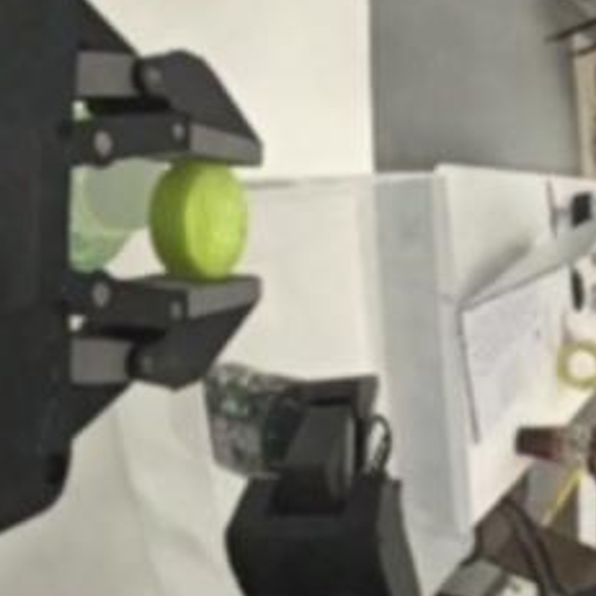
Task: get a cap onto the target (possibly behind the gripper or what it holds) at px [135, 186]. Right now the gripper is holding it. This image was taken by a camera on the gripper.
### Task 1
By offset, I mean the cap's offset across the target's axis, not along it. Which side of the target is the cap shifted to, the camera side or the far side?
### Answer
The camera side, 3 mm.
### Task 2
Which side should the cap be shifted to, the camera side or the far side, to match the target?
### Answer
The far side, 3 mm.
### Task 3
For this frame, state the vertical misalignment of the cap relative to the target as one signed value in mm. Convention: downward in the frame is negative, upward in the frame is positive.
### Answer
-10 mm
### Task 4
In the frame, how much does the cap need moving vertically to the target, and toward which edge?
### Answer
10 mm, toward the top edge
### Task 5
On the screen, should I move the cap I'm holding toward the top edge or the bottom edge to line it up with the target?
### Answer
top
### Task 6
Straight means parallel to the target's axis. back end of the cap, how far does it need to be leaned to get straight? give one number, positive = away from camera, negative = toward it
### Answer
-14°
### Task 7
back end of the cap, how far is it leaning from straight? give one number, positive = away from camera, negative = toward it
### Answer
+14°
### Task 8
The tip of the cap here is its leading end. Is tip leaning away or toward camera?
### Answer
toward
